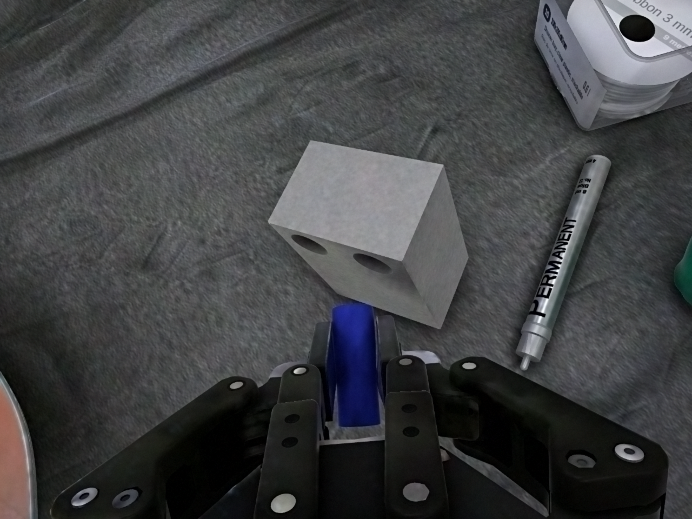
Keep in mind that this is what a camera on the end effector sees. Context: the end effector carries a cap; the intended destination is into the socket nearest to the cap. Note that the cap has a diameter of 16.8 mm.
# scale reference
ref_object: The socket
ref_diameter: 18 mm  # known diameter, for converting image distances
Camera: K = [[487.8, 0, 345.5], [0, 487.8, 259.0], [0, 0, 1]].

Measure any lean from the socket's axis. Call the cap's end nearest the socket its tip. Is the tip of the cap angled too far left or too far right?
Too far left
